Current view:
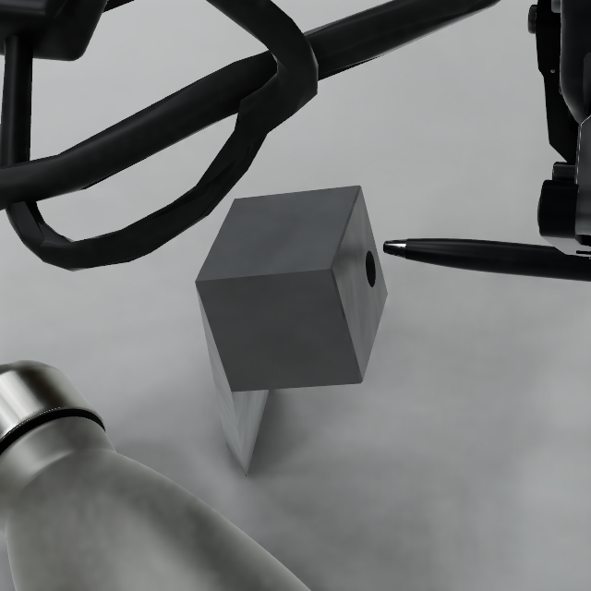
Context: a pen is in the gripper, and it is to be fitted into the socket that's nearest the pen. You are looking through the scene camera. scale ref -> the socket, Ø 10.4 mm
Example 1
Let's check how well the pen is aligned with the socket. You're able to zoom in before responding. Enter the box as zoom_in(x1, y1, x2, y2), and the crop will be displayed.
zoom_in(330, 180, 490, 340)
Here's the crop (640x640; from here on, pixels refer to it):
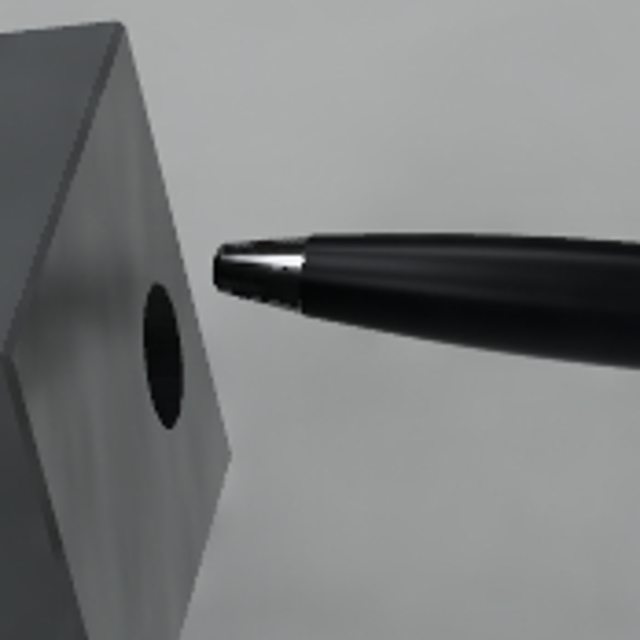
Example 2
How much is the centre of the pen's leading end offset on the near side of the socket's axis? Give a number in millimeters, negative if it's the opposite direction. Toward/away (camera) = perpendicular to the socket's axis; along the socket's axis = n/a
-3.8
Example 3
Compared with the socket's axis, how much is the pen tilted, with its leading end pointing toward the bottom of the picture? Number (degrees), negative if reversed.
-11
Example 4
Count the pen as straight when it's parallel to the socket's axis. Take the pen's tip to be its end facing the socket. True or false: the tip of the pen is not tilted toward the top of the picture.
False
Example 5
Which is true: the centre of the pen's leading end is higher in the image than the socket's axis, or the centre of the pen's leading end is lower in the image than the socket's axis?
higher
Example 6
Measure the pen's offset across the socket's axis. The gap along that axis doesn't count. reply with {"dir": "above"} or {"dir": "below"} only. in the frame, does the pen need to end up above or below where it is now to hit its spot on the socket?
{"dir": "below"}
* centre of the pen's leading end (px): (216, 266)
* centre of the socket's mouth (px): (163, 355)
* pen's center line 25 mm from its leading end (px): (561, 299)
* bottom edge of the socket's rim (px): (170, 429)
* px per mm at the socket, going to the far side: 3.6
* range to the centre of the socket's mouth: 41.4 cm
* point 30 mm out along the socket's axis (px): (580, 317)
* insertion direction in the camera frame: [-0.95, 0.08, 0.31]
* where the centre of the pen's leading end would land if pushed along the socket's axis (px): (169, 271)
